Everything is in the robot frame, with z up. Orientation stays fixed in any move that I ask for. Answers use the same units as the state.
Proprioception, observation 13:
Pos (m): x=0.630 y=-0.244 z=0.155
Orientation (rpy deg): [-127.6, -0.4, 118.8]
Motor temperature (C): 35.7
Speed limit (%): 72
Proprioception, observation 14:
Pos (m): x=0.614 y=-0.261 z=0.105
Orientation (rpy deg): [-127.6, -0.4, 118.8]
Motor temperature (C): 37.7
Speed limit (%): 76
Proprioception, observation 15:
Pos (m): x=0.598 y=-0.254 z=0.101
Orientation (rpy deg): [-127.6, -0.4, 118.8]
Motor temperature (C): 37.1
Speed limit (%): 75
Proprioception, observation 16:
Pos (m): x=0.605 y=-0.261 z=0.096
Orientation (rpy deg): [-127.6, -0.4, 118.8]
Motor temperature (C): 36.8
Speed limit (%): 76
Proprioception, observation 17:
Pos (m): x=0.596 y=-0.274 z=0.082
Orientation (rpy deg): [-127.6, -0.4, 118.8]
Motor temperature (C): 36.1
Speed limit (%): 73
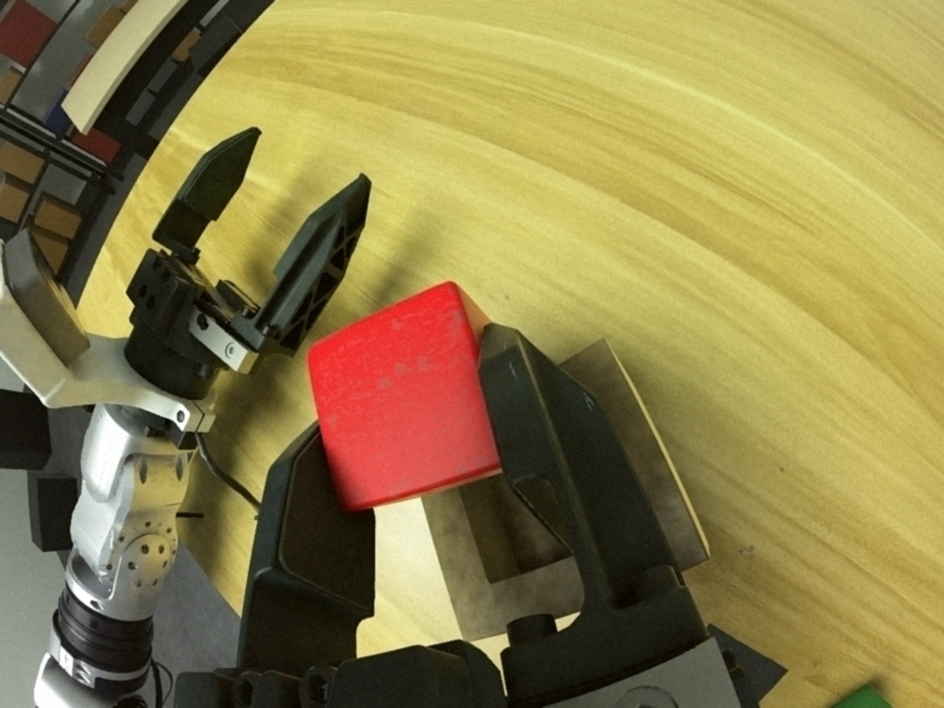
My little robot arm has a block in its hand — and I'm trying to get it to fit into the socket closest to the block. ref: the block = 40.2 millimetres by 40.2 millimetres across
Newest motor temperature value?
36.1 C
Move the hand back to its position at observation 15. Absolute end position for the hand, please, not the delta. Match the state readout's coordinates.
x=0.598 y=-0.254 z=0.101
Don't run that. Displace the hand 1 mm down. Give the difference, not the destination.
x=0.000 y=0.000 z=-0.001
